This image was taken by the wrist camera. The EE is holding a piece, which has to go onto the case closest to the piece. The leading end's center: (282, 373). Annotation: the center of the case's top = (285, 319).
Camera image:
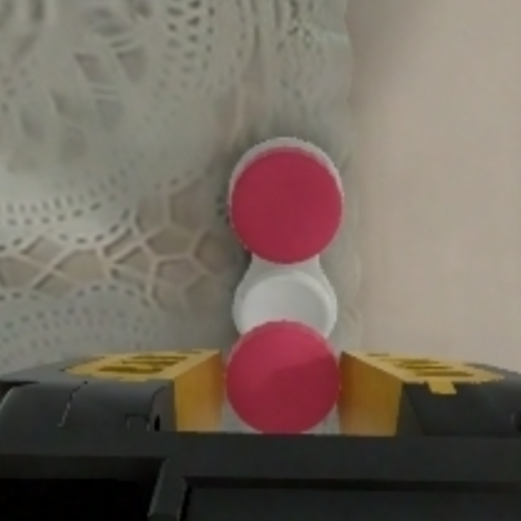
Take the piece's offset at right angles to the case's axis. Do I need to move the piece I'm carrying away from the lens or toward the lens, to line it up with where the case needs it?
I need to move it toward the lens.
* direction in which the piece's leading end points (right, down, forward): [-0.03, -0.35, 0.94]

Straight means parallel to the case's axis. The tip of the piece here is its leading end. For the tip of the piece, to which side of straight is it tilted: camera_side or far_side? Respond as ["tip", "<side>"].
["tip", "far_side"]

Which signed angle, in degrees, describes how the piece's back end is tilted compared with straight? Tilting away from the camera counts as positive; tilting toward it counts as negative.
-8°
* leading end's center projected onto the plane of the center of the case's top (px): (282, 335)
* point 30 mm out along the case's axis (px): (286, 371)
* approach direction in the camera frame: [-0.02, -0.48, 0.88]

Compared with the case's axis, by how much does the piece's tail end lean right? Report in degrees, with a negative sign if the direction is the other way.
1

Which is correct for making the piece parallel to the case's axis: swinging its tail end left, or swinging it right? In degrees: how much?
1° left
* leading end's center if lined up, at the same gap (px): (285, 356)
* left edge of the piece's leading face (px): (225, 374)
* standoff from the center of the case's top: 22.1 mm
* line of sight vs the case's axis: 24°
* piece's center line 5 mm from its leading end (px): (282, 381)
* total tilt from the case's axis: 8°
